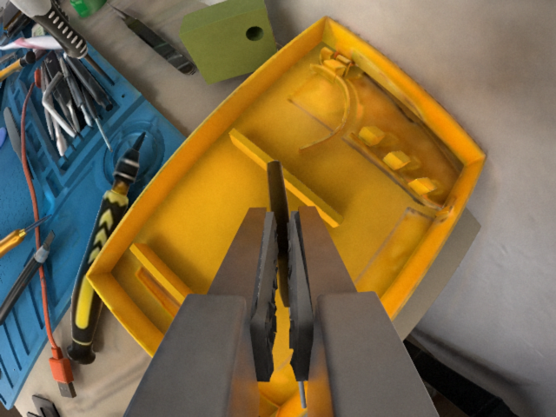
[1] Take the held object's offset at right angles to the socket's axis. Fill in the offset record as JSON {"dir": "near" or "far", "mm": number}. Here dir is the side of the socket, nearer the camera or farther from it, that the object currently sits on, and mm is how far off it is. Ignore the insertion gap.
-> {"dir": "far", "mm": 2}

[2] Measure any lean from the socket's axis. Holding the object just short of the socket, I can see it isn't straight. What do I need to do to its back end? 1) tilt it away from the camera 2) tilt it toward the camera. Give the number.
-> 2

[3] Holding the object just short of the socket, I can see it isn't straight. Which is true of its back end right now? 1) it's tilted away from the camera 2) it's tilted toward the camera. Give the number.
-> 1
